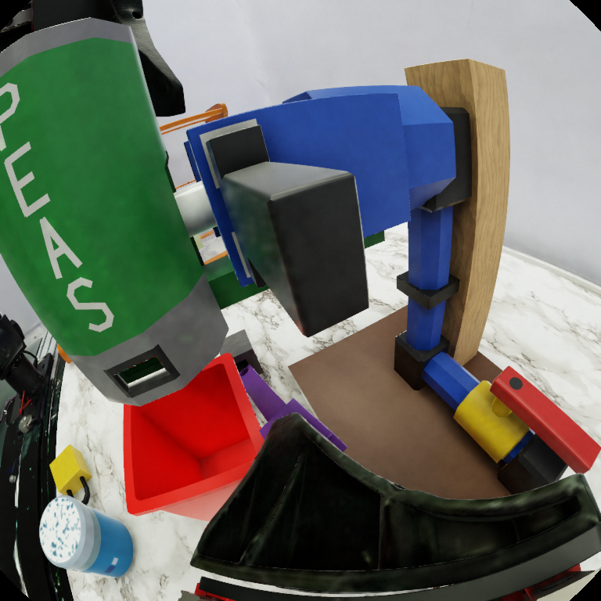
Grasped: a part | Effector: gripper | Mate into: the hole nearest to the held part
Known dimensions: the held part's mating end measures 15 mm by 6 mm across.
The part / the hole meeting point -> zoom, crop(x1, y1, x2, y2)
crop(200, 310, 300, 410)
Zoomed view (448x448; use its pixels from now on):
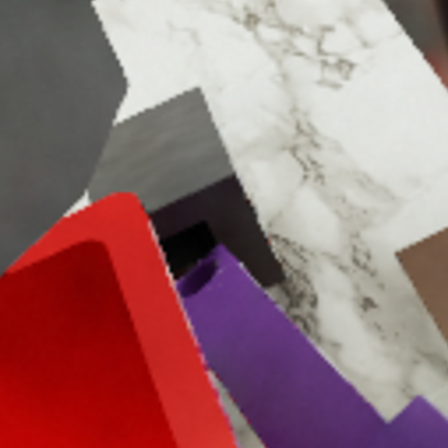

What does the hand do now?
Tilt the part's rear end 8° left and 5° away from the camera, pivoting on its leading end. Roll it 15° clockwise, as seen from its rear end. Move the part 2.9 mm left and 2.1 mm towards the camera. Then guide it straight in.
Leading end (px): (197, 275)
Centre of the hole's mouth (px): (175, 252)
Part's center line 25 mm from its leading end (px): (232, 319)
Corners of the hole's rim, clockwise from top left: (129, 254), (205, 219), (220, 250), (145, 284)
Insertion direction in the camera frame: [-0.31, -0.19, 0.93]
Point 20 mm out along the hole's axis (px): (187, 297)
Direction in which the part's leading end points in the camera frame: [-0.42, -0.07, 0.90]
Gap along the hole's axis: 7.8 mm
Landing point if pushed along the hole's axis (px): (192, 258)
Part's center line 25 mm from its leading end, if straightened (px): (215, 336)
